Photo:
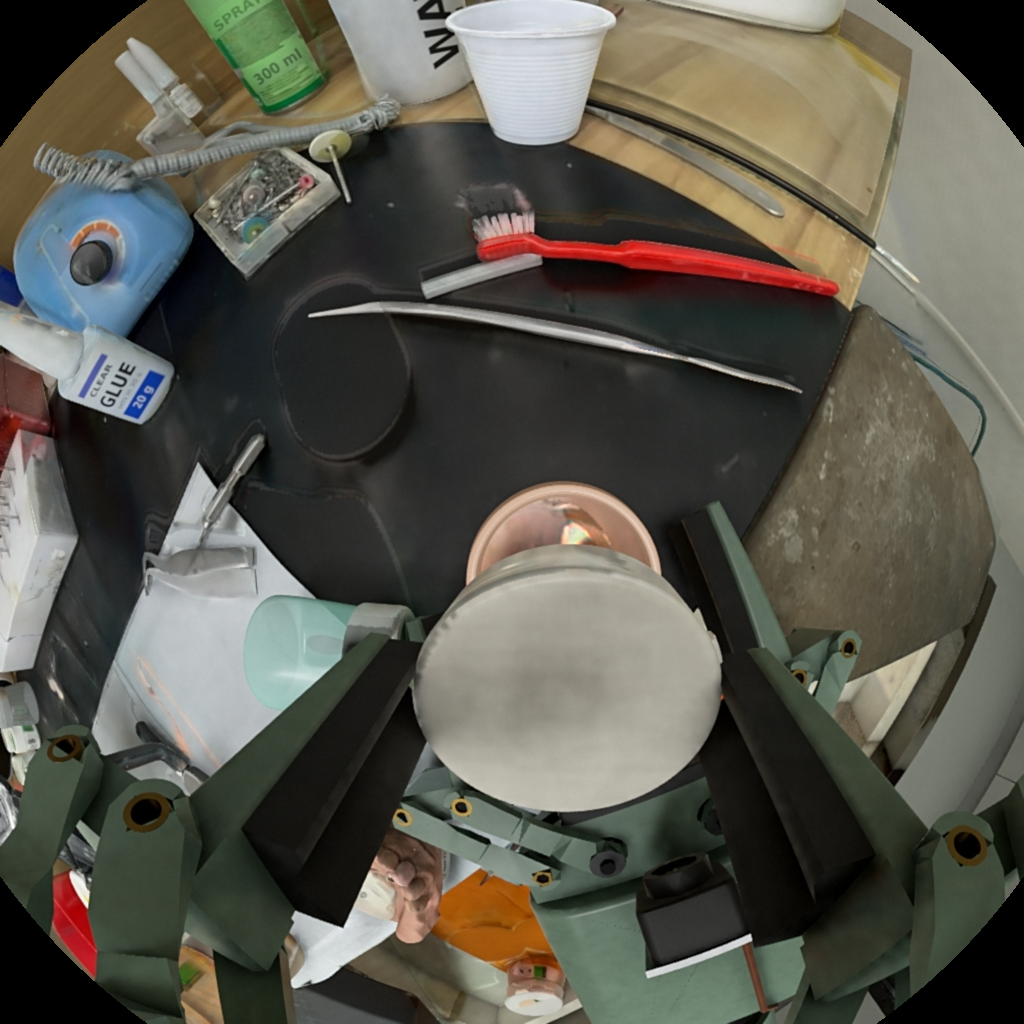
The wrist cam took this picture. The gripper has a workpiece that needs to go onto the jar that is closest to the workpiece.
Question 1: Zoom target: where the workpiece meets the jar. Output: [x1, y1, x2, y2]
[320, 400, 860, 940]
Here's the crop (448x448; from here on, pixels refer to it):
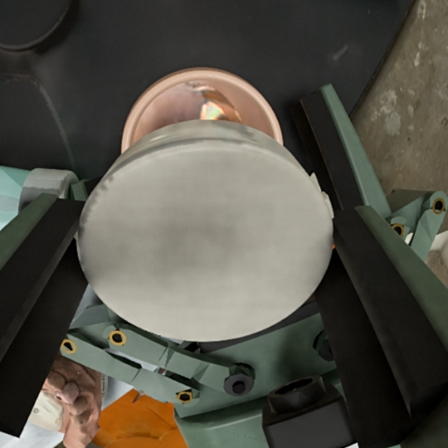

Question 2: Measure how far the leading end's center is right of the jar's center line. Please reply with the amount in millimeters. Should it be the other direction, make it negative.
1

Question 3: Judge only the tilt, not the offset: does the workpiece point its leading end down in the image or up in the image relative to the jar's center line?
up

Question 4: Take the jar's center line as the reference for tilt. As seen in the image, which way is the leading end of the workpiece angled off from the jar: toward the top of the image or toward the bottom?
top

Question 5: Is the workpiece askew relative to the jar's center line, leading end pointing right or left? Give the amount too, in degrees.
right, 1 degree

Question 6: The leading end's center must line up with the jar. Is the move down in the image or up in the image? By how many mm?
up, 17 mm

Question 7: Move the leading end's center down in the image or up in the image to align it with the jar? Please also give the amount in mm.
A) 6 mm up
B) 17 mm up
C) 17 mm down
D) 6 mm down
B

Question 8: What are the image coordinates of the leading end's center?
(205, 221)

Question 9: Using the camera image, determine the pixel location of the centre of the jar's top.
(202, 151)

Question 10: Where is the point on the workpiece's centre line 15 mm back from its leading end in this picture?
(205, 257)

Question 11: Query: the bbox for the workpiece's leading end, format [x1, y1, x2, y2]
[99, 118, 310, 297]

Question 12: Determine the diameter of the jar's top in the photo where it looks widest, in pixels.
164 px

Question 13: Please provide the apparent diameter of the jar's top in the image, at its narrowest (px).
159 px

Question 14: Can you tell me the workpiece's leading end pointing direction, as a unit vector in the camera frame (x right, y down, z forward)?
[0.11, -0.22, 0.97]

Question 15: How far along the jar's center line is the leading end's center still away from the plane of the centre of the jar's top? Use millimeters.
Can't tell exactly when looking along the axis: roughly 13 to 25 mm. A side view would settle it.

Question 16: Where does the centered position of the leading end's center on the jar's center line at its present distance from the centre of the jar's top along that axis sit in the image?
(203, 155)

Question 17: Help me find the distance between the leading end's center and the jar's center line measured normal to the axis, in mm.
17 mm

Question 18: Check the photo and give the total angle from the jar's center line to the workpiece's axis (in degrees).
19 degrees
